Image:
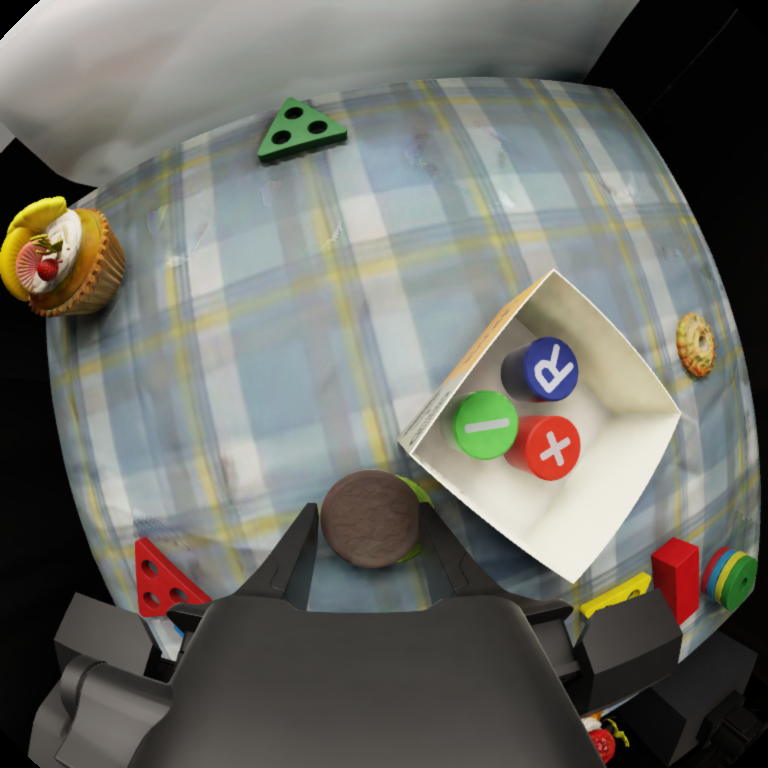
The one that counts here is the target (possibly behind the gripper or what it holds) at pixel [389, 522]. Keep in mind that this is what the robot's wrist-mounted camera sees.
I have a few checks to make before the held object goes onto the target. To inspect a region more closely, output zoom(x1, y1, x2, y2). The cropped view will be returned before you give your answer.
zoom(270, 420, 490, 640)
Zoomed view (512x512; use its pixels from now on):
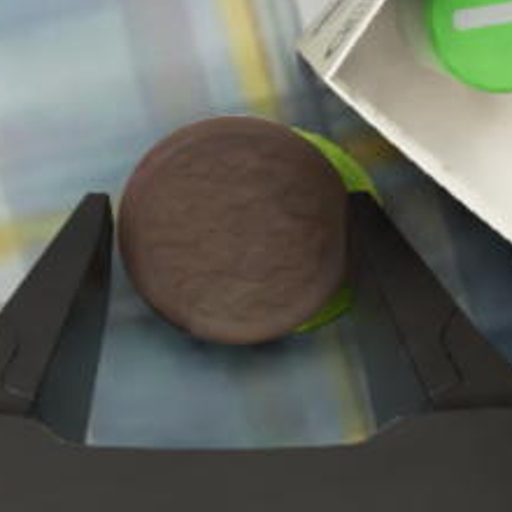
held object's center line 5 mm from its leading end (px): (236, 232)
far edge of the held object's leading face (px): (247, 335)
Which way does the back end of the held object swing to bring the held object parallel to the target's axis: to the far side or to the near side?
far side
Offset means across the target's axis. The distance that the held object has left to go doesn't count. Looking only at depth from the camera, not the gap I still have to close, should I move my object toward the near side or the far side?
Toward the far side.
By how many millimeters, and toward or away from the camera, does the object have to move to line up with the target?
5 mm away from the camera.
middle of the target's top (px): (278, 238)
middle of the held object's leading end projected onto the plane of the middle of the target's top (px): (236, 219)
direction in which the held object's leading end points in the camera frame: [-0.04, 0.20, 0.98]
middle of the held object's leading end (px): (236, 227)
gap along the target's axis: 5 mm
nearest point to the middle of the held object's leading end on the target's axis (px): (280, 246)
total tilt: 8 degrees
